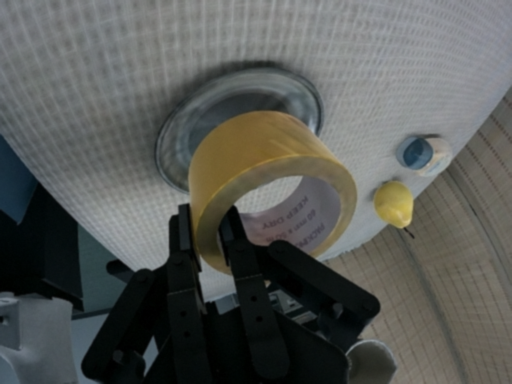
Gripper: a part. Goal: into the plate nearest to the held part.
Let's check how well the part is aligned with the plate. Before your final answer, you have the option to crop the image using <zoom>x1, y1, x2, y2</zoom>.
<zoom>90, 0, 350, 260</zoom>
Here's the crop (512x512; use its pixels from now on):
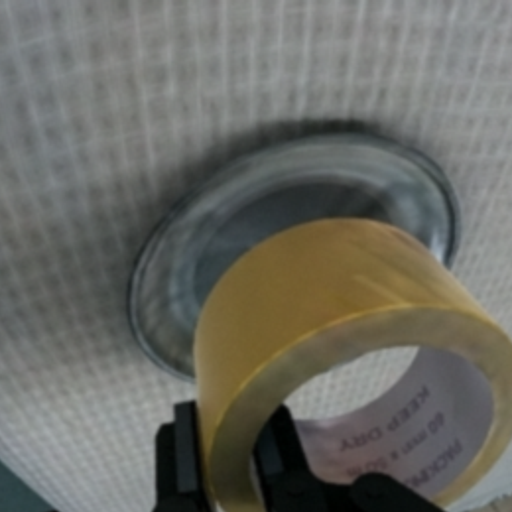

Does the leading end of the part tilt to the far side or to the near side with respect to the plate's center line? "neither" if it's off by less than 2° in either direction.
far side

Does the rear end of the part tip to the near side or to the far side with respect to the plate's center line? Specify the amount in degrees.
near side, 19°
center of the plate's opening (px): (306, 288)
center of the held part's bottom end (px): (329, 344)
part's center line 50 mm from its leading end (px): (374, 443)
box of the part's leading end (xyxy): [194, 217, 451, 440]
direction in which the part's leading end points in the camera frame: [-0.26, -0.62, 0.74]
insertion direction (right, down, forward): [-0.35, -0.81, 0.48]
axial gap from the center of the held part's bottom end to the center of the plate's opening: 0.0285 m
